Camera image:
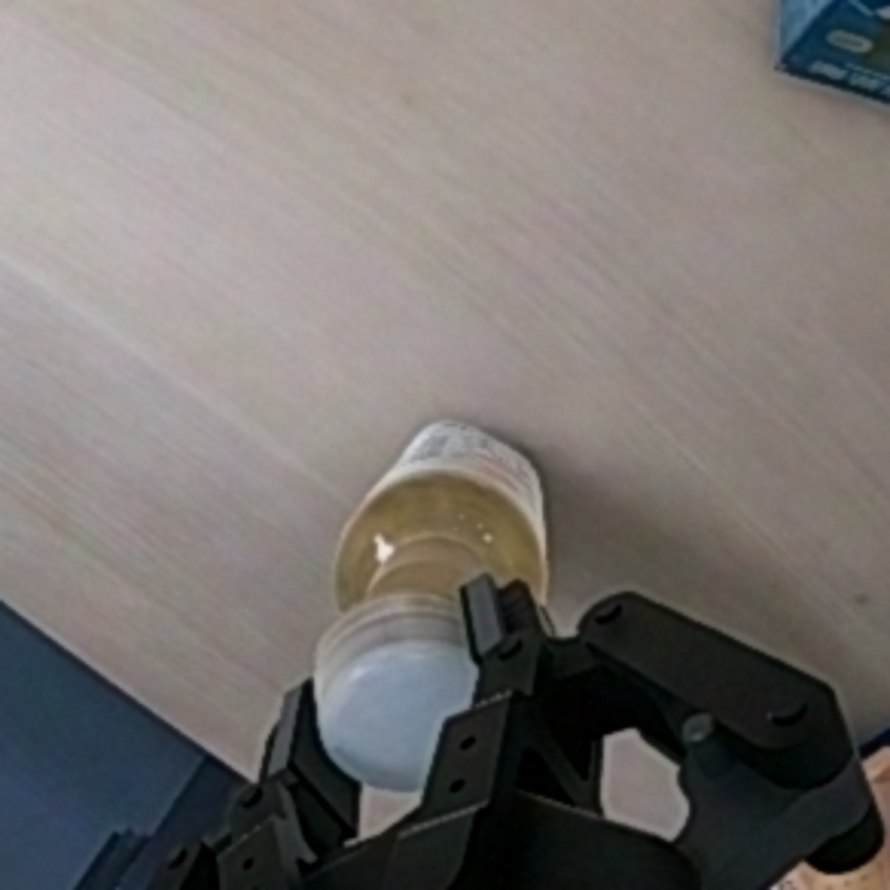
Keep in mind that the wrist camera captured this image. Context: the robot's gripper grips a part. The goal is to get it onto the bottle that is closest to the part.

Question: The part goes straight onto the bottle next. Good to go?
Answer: Not yet. Swing the part's tail end 14° to the left and 12° nearer to the camera, pivoting on its leading end. Move the part 2.6 mm to the right. Then slide it straight on.
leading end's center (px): (405,667)
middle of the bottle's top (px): (427,629)
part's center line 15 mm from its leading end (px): (412,709)
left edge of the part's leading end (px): (313,657)
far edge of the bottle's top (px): (410,692)
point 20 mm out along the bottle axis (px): (420,657)
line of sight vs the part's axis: 37°
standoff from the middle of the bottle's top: 27.8 mm
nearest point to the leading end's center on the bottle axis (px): (417,670)
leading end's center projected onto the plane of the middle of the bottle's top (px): (417,626)
